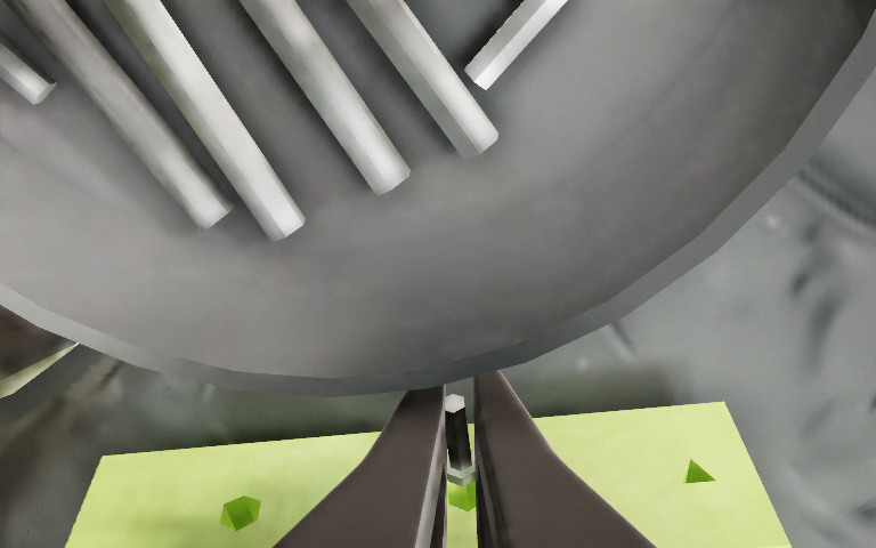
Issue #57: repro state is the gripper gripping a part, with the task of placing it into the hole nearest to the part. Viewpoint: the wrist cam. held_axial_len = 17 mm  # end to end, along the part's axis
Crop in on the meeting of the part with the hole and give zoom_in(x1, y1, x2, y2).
zoom_in(360, 318, 590, 548)
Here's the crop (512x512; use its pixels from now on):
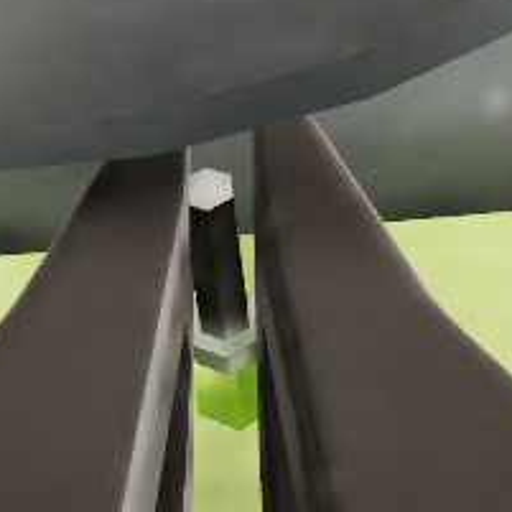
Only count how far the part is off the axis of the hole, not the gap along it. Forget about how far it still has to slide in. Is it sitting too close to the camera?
Yes
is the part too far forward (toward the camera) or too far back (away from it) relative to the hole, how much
too far forward, 3.0 mm
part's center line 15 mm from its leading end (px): (208, 204)
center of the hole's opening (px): (236, 390)
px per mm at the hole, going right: 12.9
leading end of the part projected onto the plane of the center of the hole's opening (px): (237, 425)
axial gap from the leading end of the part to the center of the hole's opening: 9.8 mm
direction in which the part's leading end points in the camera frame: [0.11, 0.79, 0.60]
